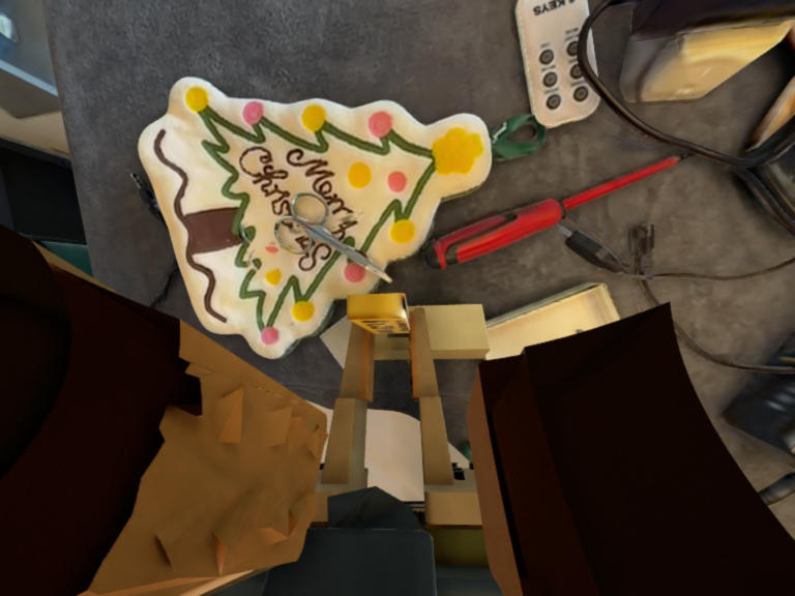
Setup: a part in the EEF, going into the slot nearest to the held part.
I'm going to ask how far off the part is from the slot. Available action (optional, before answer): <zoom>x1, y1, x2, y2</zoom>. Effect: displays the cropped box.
<zoom>310, 240, 480, 410</zoom>
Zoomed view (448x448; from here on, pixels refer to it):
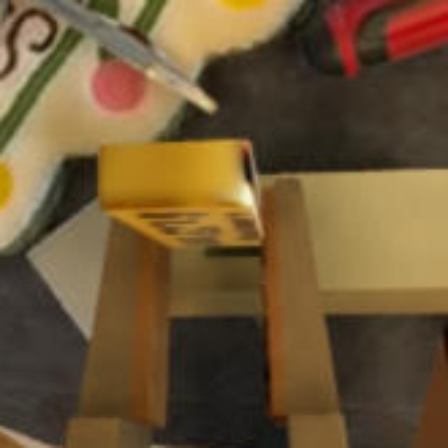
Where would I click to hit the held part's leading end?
(214, 226)
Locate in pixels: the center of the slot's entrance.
(246, 234)
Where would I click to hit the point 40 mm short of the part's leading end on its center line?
(177, 180)
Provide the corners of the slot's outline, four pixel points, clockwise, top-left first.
(197, 214), (295, 211), (297, 256), (195, 258)
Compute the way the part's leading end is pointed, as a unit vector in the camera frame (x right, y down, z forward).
[0.08, 0.24, 0.97]
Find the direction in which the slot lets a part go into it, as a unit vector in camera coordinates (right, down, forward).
[0.09, 0.49, 0.87]
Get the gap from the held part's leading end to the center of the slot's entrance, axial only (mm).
9.6 mm
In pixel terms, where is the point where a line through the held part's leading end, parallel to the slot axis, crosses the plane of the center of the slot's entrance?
(220, 245)
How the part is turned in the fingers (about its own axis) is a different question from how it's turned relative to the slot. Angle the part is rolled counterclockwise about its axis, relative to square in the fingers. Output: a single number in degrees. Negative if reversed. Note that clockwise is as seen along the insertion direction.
-1.2
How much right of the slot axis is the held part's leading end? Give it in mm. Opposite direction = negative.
-5.3
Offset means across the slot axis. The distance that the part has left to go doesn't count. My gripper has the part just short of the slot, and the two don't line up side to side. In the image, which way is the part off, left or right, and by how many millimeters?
Left, 5.3 mm
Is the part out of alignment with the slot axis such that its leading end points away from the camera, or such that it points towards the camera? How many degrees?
Away, 15.1 degrees
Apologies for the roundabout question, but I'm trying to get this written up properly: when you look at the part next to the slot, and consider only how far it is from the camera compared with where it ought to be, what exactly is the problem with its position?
It's too close to the camera
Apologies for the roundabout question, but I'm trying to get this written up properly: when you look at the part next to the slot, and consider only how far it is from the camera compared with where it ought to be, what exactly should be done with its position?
Move it farther from the camera
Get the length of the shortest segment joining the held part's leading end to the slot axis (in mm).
5.4 mm
